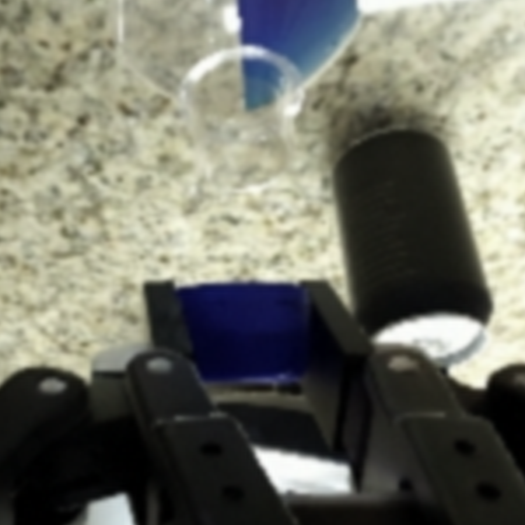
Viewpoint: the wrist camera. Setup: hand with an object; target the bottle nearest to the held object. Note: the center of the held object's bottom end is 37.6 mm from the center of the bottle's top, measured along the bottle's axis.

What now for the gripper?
Swing the object's rear end 2 deg right and 26 deg towards the camera, pivoting on its leading end. Move the object 3.4 mm right and 1.6 mm towards the camera. Then guide it straight on.
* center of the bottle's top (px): x=244, y=158
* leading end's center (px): x=237, y=290
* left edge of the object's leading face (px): x=170, y=292
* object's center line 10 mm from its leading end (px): x=238, y=336
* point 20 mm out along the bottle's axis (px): x=248, y=222
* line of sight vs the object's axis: 83 deg
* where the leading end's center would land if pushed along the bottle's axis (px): x=230, y=164
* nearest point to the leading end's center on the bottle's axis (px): x=253, y=285
